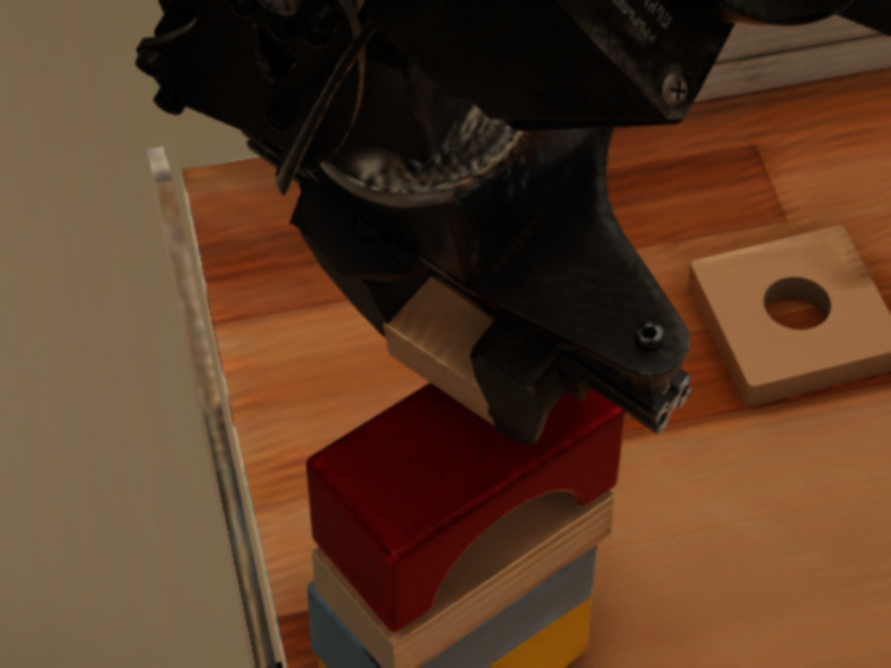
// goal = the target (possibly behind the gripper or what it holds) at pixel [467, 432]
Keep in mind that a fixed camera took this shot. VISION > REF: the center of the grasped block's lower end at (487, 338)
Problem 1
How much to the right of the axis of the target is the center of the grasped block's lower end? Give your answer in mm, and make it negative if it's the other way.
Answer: 4
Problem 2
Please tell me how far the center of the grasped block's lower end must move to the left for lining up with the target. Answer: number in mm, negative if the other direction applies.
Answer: 4
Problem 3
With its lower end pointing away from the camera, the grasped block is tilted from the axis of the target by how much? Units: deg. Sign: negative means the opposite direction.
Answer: 11
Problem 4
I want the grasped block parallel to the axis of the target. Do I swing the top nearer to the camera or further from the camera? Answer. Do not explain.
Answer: further
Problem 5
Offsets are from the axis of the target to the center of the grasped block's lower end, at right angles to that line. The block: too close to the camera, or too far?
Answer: Too far
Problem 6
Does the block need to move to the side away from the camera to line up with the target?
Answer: No
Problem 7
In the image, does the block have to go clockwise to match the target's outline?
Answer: Yes.
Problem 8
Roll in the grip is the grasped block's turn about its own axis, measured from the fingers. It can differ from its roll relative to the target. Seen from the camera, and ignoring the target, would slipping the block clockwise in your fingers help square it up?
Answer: Yes
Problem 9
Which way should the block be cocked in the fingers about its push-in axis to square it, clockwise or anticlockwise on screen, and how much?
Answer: clockwise, 2°
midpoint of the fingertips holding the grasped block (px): (482, 343)
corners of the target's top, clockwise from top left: (301, 458), (536, 313), (629, 406), (392, 560)
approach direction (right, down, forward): [0.00, 0.61, 0.80]
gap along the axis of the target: 8 mm
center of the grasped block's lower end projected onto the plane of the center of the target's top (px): (486, 360)
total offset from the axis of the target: 19 mm
